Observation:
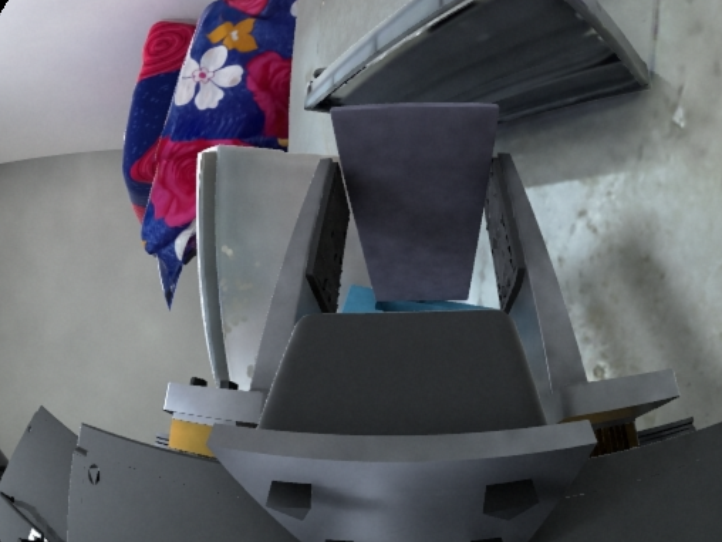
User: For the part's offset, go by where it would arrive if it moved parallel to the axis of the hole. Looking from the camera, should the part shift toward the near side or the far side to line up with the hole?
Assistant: Near side

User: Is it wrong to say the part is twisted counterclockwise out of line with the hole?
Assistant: No

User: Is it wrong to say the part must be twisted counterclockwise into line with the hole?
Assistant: Yes

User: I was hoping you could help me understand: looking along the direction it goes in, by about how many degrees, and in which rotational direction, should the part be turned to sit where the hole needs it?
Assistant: 12° clockwise

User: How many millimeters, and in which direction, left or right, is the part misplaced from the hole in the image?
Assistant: 1.7 mm, left

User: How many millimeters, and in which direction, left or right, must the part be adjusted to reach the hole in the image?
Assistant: 1.7 mm, right
